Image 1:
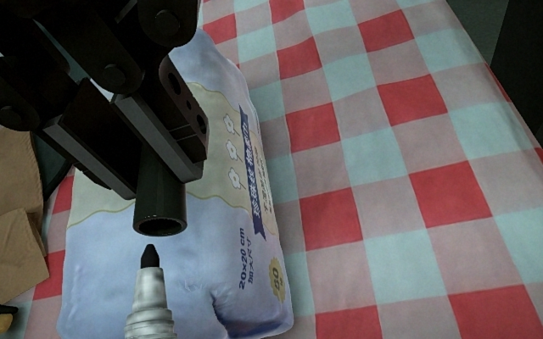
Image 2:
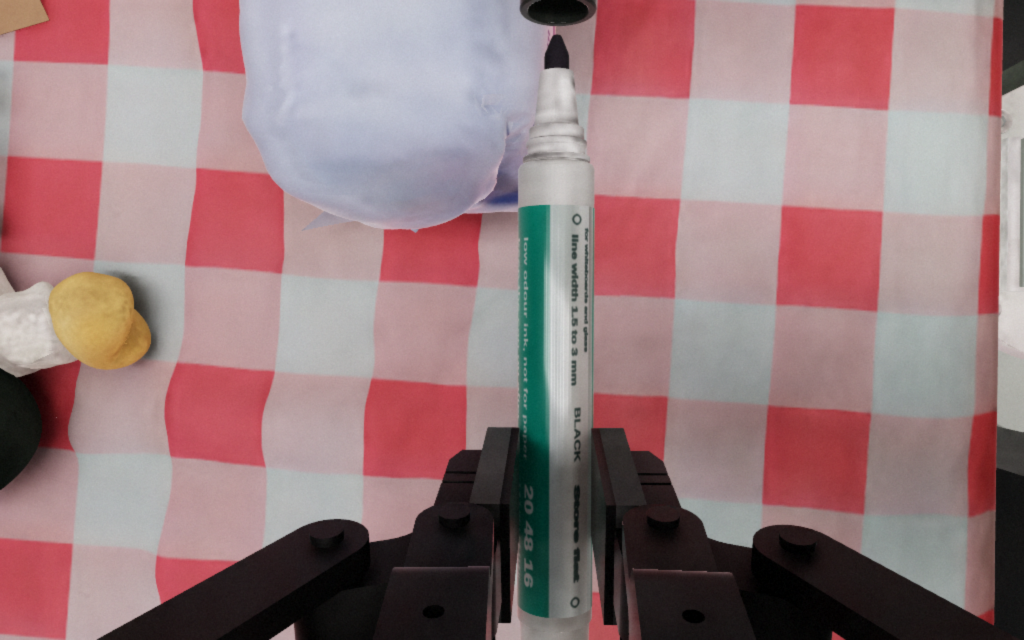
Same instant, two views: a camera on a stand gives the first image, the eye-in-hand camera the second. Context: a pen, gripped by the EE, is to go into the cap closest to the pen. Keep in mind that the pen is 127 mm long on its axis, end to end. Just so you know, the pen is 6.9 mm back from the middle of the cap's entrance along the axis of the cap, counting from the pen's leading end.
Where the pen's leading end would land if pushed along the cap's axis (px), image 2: (557, 2)
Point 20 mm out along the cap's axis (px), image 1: (158, 293)
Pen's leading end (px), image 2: (556, 35)
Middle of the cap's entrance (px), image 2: (558, 11)

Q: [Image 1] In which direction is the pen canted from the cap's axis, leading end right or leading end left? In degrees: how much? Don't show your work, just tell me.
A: 2° left

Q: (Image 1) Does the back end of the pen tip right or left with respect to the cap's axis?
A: Right
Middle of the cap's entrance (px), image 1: (160, 227)
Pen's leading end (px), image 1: (150, 244)
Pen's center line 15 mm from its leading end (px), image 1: (149, 297)
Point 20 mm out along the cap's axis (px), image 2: (556, 105)
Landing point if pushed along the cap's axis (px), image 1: (151, 222)

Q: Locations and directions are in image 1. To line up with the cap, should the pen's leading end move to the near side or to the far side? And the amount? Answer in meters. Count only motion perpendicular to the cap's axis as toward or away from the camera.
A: 0.004 m to the far side

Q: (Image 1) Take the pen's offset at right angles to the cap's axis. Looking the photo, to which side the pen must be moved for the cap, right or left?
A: Right

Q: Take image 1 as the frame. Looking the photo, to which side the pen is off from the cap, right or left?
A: Left
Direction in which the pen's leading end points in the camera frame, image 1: [-0.16, -0.86, 0.48]
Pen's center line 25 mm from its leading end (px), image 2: (556, 158)

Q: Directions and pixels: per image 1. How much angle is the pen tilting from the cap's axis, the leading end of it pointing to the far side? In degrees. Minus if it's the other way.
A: -1

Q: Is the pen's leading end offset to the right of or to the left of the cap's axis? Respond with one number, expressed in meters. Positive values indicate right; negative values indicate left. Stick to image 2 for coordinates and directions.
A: 0.000
